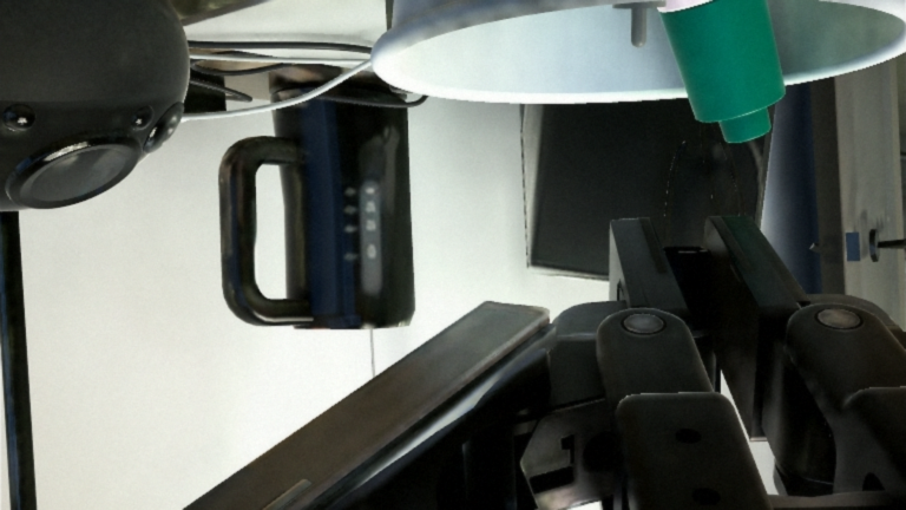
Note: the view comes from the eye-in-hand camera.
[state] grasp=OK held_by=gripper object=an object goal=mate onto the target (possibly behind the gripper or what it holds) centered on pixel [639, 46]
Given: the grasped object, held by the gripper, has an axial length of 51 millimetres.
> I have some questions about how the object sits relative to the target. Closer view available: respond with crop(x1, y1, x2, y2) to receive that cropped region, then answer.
crop(516, 0, 906, 390)
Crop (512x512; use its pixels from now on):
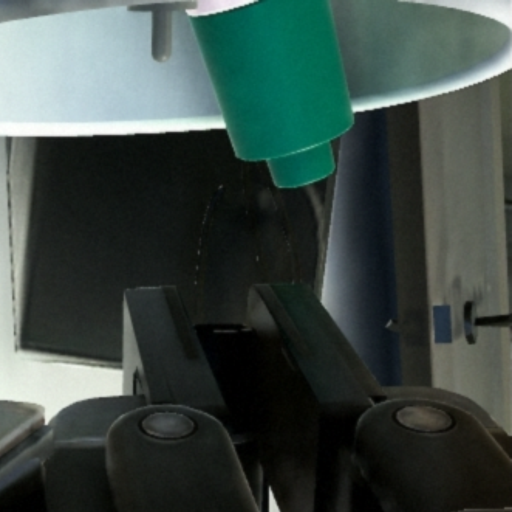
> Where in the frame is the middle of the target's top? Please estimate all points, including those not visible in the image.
(162, 61)
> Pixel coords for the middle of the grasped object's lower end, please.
(212, 327)
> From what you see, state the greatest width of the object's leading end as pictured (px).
97
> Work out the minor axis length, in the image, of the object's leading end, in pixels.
9
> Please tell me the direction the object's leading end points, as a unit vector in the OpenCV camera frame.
[-0.04, -0.99, -0.09]
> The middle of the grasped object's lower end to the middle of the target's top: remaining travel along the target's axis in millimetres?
34.9 mm
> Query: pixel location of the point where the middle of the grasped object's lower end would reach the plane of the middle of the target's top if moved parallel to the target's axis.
(199, 58)
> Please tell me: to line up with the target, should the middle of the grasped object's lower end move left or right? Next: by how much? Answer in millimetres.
4.8 mm left
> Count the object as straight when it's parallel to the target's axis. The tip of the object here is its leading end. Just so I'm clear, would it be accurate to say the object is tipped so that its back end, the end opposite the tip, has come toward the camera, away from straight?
No
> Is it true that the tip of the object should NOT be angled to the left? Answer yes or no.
no
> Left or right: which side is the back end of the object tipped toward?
Left
